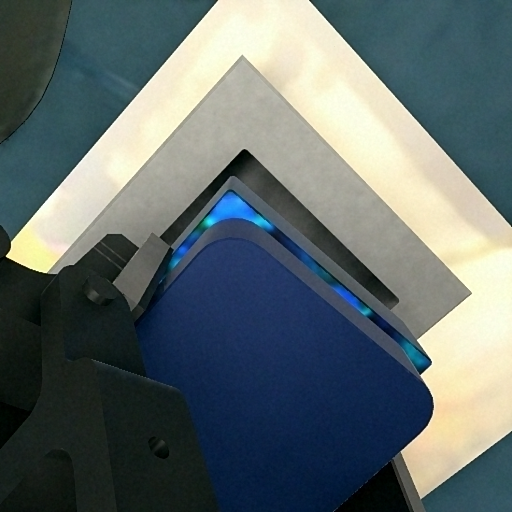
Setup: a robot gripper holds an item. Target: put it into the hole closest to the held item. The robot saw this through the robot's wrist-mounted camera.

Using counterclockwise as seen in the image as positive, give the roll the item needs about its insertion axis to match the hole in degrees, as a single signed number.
-3.1

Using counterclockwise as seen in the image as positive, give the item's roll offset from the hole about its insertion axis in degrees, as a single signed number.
3.1

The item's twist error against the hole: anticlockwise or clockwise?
The twist error is anticlockwise.

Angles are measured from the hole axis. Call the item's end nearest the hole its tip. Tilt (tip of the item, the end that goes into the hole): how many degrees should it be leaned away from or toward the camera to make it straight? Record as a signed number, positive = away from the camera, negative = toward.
-1.7°

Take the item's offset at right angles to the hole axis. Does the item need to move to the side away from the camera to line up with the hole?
No
